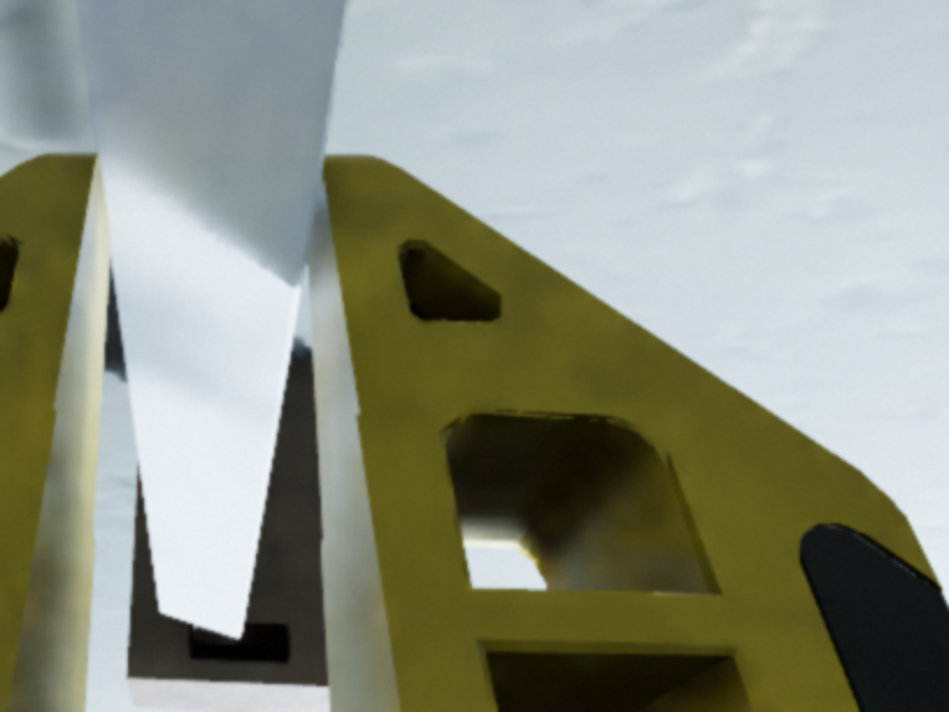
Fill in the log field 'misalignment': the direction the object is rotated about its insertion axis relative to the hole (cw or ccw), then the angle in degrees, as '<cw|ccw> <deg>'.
cw 15

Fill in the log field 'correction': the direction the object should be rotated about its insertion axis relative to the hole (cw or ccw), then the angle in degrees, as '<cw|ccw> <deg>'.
ccw 15

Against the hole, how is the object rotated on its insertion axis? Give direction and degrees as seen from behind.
Clockwise 15°

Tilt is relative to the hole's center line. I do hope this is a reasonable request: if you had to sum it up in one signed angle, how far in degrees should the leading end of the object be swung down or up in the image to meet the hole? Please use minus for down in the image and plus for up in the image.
-7°

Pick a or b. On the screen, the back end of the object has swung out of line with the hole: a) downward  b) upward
a

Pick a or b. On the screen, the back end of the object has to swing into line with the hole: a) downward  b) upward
b

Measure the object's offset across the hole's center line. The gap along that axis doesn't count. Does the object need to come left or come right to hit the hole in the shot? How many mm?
Right, 6.4 mm

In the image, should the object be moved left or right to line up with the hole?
Right

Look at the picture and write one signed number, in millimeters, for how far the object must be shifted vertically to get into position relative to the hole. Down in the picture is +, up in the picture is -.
-6.1 mm
